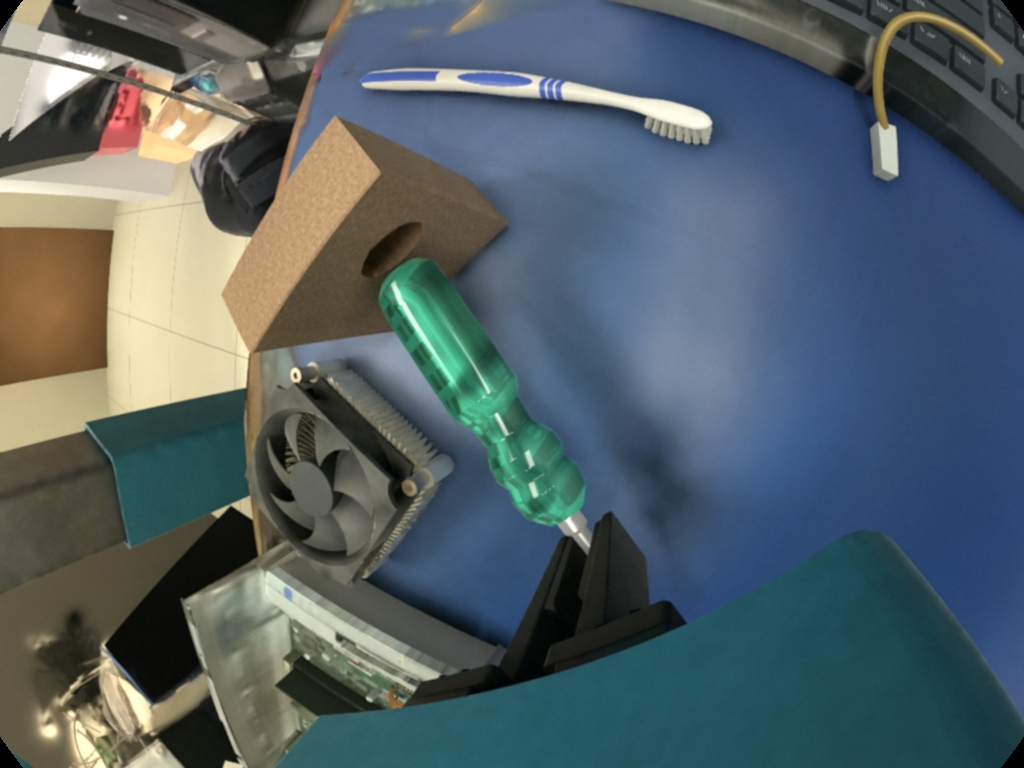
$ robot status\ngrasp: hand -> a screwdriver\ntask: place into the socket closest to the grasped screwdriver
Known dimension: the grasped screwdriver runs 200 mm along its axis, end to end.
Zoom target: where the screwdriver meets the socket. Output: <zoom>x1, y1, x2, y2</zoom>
<zoom>210, 180, 560, 530</zoom>
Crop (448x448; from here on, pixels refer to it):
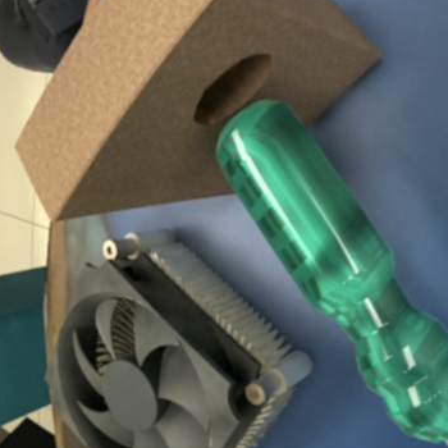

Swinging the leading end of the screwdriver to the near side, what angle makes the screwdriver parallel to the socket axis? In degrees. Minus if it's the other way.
-4

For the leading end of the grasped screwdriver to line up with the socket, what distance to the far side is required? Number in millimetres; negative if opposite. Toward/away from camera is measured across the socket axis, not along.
-9.1

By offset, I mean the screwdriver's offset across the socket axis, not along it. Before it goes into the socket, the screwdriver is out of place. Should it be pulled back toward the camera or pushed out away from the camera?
Pulled back
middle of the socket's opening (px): (233,89)
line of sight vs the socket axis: 62 degrees
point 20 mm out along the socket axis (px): (275,148)
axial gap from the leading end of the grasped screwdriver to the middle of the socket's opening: 4.7 mm
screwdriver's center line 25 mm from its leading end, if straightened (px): (295,193)
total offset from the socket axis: 9.5 mm
